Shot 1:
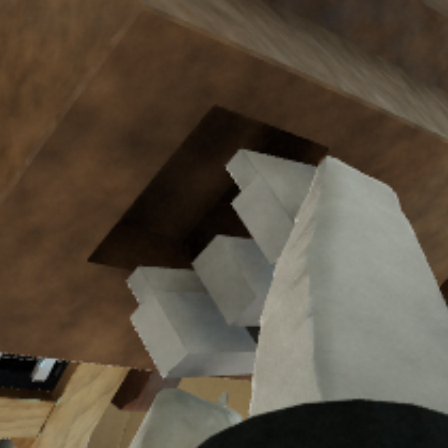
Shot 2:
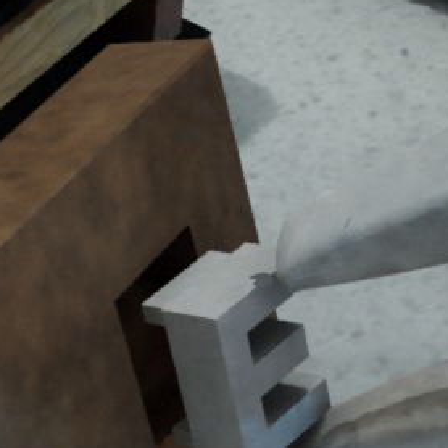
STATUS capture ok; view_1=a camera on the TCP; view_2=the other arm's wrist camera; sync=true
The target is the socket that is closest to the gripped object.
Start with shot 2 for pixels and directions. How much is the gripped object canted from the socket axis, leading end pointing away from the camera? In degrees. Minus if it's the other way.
6.9

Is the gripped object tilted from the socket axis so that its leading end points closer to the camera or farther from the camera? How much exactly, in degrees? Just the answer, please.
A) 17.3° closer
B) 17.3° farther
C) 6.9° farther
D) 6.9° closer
C
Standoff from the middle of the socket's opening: 3.6 mm
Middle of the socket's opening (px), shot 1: (208, 204)
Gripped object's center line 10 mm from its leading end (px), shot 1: (254, 274)
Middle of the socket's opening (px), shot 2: (174, 344)

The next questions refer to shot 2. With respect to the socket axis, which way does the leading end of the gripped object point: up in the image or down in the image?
Up

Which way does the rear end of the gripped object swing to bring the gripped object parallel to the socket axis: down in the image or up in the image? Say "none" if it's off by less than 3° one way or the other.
Up
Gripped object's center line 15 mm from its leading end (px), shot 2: (266, 363)
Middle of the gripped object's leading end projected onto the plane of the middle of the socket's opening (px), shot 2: (173, 347)
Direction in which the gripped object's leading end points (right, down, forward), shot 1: [-0.48, -0.74, 0.46]
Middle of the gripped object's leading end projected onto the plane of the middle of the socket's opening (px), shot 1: (212, 204)

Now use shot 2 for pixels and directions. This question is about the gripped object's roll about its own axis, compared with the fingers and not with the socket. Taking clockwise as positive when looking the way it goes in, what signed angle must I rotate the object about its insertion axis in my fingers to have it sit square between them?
-9.1°

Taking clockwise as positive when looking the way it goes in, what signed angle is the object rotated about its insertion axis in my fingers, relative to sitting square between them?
9.1°
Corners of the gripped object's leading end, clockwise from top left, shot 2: (139, 304), (209, 249), (240, 390), (175, 445)
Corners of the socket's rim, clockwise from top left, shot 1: (213, 104), (330, 148), (204, 285), (85, 261)
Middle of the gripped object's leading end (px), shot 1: (220, 222)
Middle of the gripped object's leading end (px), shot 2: (192, 348)

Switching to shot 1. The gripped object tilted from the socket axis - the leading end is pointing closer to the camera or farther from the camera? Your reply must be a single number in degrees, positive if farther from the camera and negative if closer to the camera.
-7.0

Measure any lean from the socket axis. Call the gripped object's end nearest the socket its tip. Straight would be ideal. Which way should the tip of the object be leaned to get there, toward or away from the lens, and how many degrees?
Away from the lens, 7.0°

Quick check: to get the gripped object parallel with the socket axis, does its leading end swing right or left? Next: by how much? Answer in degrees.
Right, 5.5°
